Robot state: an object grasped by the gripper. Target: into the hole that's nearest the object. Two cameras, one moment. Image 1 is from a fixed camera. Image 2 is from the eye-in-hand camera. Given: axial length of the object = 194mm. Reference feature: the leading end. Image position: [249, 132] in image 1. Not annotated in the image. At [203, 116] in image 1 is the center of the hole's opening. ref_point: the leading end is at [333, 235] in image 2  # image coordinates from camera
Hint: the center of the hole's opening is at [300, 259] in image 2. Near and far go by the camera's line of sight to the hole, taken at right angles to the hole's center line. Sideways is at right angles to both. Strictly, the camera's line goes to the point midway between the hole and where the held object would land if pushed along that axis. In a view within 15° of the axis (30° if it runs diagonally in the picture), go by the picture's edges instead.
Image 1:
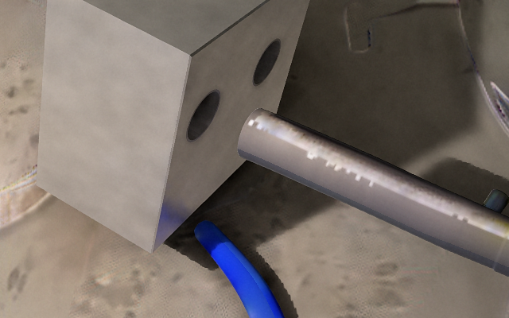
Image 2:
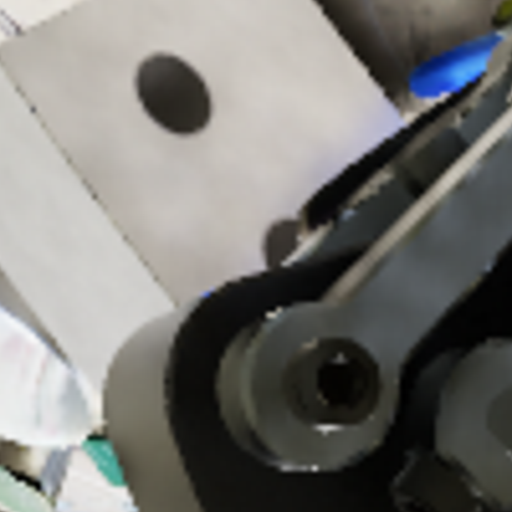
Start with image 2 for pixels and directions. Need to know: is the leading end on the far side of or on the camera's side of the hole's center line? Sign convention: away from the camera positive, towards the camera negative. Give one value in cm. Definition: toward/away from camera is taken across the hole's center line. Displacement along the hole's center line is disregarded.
-0.27
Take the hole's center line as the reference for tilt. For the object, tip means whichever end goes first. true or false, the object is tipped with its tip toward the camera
false
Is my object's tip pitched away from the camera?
Yes.
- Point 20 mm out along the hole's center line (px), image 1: [253, 143]
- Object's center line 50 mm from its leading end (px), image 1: [388, 191]
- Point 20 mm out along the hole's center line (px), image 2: [349, 227]
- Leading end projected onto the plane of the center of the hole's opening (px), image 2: [291, 263]
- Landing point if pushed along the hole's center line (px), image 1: [206, 109]
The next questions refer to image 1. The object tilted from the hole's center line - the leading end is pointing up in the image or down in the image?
Down
